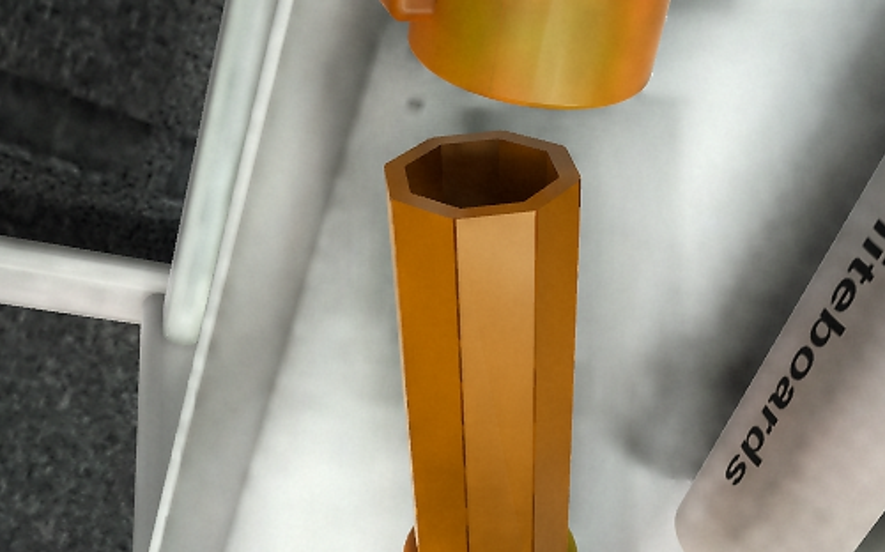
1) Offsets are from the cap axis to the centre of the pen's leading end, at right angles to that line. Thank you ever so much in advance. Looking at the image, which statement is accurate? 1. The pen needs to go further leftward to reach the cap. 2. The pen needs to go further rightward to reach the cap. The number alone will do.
2
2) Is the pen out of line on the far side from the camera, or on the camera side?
On the camera side, 3.3 mm.
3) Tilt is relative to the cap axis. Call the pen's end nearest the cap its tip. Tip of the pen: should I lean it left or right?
Right.
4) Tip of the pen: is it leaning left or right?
Left.
